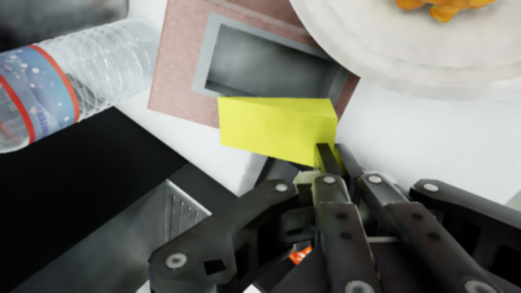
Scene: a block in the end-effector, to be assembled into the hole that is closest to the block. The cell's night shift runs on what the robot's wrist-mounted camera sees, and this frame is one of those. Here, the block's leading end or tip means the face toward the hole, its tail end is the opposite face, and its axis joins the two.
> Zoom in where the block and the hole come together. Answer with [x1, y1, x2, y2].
[150, 0, 400, 250]
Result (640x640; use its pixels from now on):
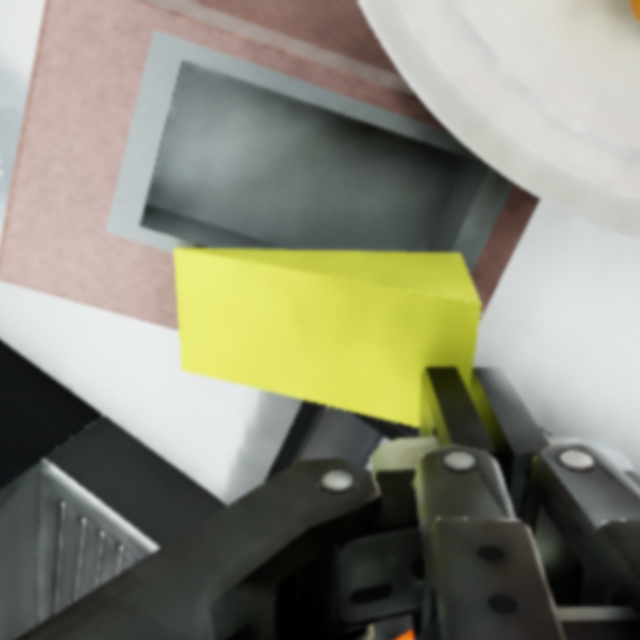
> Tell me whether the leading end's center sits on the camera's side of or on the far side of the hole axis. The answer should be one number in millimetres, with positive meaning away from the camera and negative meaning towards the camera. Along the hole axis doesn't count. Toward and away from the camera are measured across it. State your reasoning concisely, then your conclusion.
Leading end at (315, 313), hole at (312, 196)
Gap along the axis ≈ 5.9 mm
Pushed straight in, it lands at (313, 302)
Its miss has a component of 104.3 px away from the camera
Scale that way ≈ 4.28 px/mm
Offset = 104.3 / 4.28 = 24.4 mm
Final answer: 24.4
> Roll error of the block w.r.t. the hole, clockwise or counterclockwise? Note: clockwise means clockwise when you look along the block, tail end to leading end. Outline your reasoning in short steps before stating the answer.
Across its leading end, its midline runs from (177, 311) to (453, 316)
Matched to the hole, that would run from (182, 271) to (442, 354)
So it's rolled about 18° counterclockwise
Final answer: counterclockwise
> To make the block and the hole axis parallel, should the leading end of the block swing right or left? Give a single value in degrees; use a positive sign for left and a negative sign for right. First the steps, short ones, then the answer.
Leading end at (315, 313)
20 mm back along its center line: (317, 355)
If it were straight, that would be at (322, 356)
The difference has a component of 5.3 px left
At about 5.0 px/mm, that's 5.3 / 5.0 = 1.1 mm
Its tail end leans asin(1.1 / 20) = 3° that way, so its leading end points right
Final answer: 3
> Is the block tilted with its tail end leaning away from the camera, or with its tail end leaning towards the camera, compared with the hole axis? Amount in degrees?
towards, 1°
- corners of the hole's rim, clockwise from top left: (182, 59), (490, 164), (423, 313), (137, 227)
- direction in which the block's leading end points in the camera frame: [0.02, -0.48, 0.87]
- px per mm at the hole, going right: 4.7
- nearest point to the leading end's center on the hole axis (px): (314, 205)
